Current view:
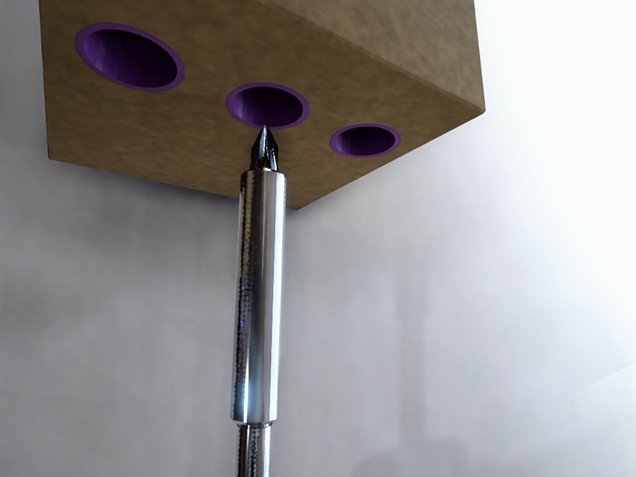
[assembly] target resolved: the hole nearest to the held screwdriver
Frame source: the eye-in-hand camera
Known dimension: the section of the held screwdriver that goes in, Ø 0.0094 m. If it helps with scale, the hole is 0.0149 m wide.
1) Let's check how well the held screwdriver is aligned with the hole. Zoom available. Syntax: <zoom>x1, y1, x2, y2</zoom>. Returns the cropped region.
<zoom>120, 50, 360, 290</zoom>
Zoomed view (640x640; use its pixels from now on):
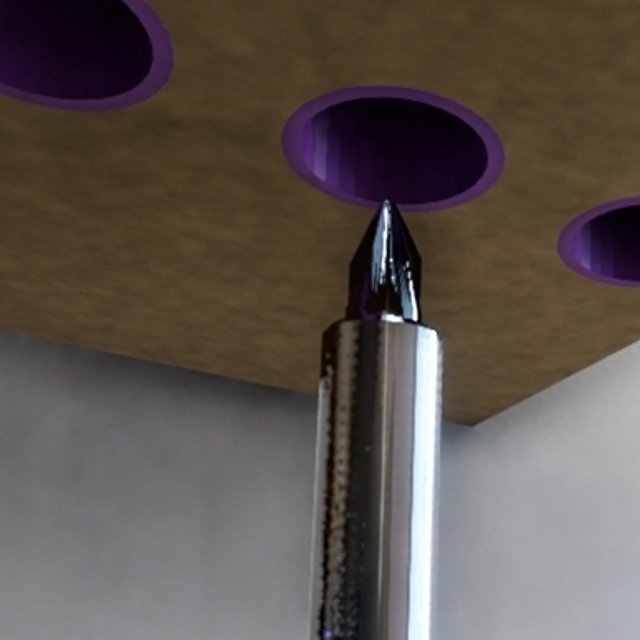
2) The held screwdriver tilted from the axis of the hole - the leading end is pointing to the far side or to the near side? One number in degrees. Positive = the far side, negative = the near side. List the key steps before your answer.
Leading end at (387, 202)
30 mm back along its center line: (374, 574)
If it were straight, that would be at (370, 570)
The difference has a component of 4.7 px to the far side
At about 2.36 px/mm, that's 4.7 / 2.36 = 2.0 mm
Its back end leans asin(2.0 / 30) = 4° that way, so its leading end points to the near side
Answer: -4
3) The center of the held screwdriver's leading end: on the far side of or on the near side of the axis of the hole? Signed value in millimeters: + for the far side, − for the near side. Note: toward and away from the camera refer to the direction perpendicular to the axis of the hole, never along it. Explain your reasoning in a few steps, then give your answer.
Leading end at (387, 202), hole at (394, 155)
Gap along the axis ≈ 2.8 mm
Pushed straight in, it lands at (389, 171)
Its miss has a component of 16.8 px to the far side
Scale that way ≈ 6.9 px/mm
Offset = 16.8 / 6.9 = 2.4 mm
Answer: 2.4
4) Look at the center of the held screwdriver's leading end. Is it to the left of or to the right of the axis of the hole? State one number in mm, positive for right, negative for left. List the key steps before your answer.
Leading end at (387, 202), hole at (394, 155)
Gap along the axis ≈ 2.8 mm
Pushed straight in, it lands at (389, 171)
Its miss has a component of 4.6 px left
Scale that way ≈ 12.6 px/mm
Offset = 4.6 / 12.6 = 0.4 mm
Answer: -0.4
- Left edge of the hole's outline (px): (298, 146)
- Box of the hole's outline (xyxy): [299, 97, 487, 204]
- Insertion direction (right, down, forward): [0.01, -0.97, 0.24]
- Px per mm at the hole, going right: 12.8
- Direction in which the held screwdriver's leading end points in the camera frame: [0.01, -0.98, 0.18]
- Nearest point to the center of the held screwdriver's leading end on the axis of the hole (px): (392, 187)
